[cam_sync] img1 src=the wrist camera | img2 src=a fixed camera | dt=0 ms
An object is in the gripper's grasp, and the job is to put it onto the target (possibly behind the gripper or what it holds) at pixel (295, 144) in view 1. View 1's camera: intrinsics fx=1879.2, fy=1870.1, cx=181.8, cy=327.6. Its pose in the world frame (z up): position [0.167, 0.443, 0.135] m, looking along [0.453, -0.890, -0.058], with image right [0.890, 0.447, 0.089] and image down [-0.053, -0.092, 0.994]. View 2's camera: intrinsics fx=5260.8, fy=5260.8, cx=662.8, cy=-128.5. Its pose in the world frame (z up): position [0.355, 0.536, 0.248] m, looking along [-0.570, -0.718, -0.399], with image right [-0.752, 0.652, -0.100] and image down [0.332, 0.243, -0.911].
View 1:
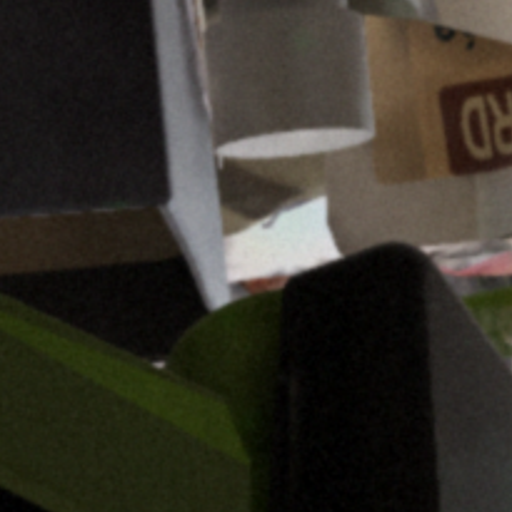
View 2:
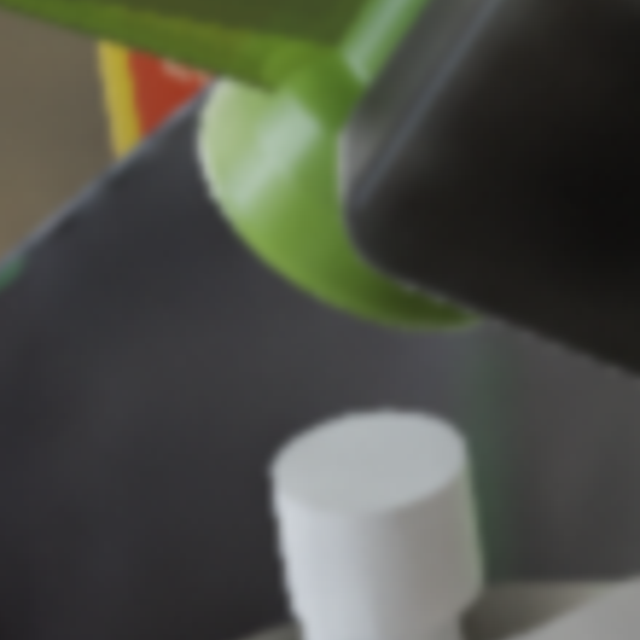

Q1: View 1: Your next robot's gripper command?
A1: Tilt the object's rear end 3° right and 34° away from the camera, pivoting on its leading end. Then slide it straight on.
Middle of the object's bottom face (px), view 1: (310, 354)
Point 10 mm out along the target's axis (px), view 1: (310, 305)
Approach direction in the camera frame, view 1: [-0.09, -0.99, 0.06]
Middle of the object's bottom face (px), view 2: (347, 229)
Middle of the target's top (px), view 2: (368, 461)
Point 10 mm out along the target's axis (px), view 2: (343, 285)
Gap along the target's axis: 13.0 mm
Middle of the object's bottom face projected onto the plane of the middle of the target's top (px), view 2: (379, 459)
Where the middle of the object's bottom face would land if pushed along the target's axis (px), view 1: (290, 143)
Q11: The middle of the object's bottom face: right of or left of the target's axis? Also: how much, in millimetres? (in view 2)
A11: Right, 0.6 mm
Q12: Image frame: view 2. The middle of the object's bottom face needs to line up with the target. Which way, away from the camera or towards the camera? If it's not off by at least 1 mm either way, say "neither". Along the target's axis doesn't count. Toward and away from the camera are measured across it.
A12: neither
